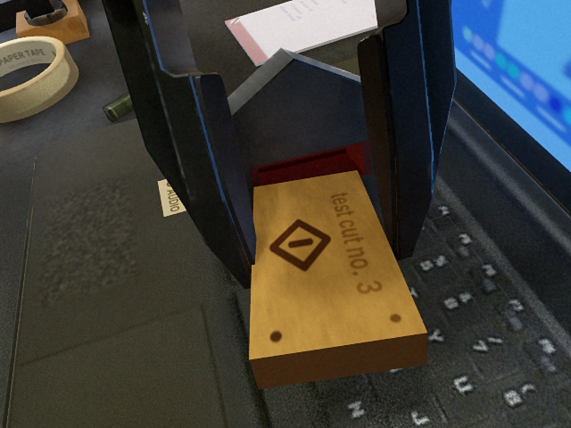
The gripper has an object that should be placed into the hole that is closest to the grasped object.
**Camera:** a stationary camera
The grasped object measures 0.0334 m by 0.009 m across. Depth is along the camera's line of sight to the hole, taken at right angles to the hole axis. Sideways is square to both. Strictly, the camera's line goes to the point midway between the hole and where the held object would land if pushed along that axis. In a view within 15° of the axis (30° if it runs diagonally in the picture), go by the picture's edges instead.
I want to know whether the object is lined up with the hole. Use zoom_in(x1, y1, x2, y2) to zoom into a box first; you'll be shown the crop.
zoom_in(170, 78, 520, 428)
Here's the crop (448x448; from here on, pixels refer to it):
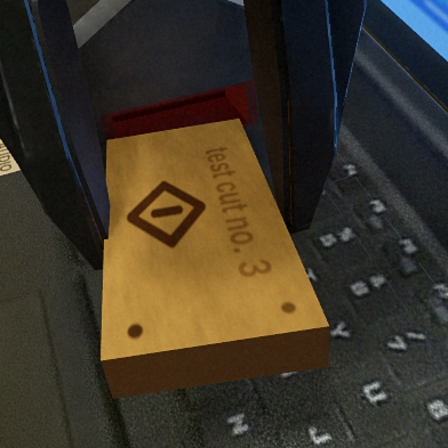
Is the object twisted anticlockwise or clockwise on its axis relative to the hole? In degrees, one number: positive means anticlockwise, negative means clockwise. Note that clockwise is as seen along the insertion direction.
-0.4
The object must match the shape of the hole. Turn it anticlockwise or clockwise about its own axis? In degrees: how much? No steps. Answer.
anticlockwise, 0.4°
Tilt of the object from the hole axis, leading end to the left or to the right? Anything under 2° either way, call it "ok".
right
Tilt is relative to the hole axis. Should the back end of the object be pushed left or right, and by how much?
Right, 7.5°
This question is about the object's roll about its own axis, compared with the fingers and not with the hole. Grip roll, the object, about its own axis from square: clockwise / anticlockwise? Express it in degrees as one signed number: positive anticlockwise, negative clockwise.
-0.7
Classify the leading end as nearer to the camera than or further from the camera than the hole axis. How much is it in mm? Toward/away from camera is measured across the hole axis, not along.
further, 1.6 mm
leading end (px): (175, 144)
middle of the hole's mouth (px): (181, 119)
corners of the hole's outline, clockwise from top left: (111, 115), (244, 84), (248, 123), (120, 154)
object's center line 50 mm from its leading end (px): (200, 279)
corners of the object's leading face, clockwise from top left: (106, 140), (239, 117), (241, 148), (114, 170)
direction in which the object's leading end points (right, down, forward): [-0.04, -0.52, 0.85]
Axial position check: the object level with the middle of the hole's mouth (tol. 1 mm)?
no
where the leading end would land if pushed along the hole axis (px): (169, 132)
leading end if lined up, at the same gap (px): (188, 131)
